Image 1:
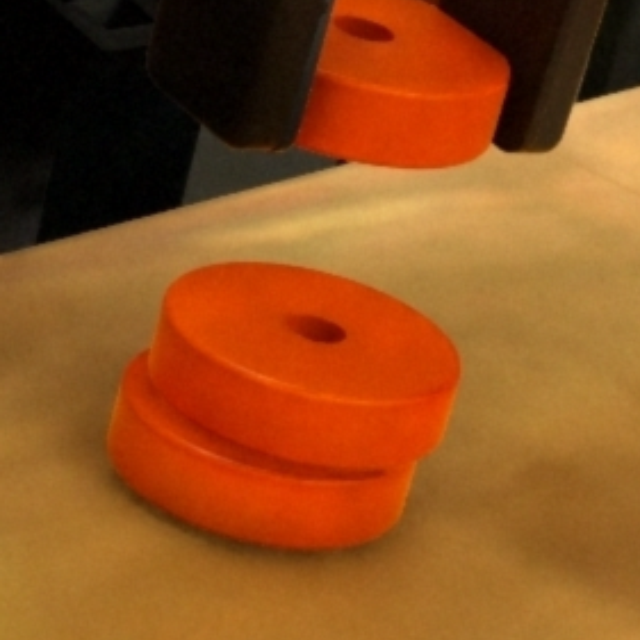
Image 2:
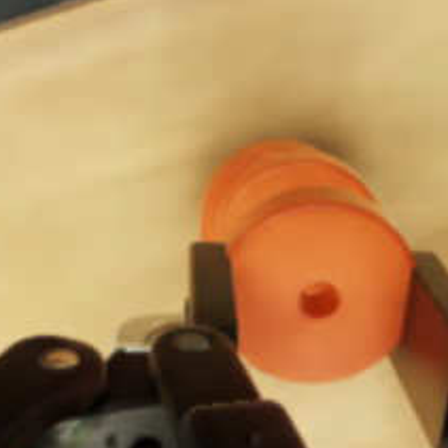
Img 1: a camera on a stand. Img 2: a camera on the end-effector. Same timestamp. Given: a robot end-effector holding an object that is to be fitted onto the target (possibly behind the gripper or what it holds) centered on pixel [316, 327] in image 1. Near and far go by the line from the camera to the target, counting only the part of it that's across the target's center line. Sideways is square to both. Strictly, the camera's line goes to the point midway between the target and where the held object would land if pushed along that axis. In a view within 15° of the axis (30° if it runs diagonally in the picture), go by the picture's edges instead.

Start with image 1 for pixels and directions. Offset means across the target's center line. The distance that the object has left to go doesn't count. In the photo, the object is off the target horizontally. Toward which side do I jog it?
The right side
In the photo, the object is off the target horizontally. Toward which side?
The left side
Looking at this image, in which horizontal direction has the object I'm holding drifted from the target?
To the left.
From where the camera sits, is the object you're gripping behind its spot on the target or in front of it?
Behind
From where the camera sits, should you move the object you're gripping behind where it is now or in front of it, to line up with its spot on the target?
In front
